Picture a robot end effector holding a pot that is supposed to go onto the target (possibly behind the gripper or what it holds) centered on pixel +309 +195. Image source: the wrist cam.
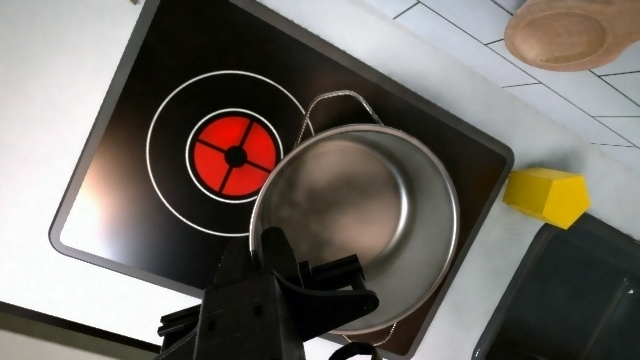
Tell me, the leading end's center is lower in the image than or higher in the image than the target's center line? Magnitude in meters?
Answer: 0.0109 m lower
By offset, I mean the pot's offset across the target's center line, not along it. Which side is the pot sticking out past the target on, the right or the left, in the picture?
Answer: right
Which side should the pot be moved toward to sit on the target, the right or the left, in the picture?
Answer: left
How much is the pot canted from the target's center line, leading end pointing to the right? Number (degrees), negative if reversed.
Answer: +0.7
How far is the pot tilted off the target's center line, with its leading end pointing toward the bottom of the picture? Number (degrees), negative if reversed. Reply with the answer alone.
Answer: +0.5
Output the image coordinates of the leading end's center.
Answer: [338, 210]
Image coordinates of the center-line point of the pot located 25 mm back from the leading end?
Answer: [347, 220]
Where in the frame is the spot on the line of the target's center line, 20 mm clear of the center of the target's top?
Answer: [314, 202]
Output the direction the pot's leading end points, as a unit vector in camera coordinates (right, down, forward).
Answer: [-0.19, -0.17, 0.97]
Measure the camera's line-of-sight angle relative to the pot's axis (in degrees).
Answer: 20.5
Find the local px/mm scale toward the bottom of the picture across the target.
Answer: 1.4
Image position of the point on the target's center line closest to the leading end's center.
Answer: [310, 196]
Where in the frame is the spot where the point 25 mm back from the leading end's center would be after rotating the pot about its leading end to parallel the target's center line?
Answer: [348, 221]
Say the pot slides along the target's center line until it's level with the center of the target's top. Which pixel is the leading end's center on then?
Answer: [336, 209]
